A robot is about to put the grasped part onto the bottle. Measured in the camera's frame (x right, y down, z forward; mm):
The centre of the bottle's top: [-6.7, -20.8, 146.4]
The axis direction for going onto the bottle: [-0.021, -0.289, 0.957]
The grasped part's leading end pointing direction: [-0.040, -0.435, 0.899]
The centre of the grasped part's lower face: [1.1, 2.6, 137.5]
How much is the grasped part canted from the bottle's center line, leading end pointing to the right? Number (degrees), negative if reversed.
-1

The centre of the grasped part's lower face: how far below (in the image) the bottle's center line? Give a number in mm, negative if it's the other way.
+19.8

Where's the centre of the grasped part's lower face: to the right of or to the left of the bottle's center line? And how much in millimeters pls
7.5 mm right

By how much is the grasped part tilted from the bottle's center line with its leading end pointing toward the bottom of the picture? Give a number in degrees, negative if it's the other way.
-9
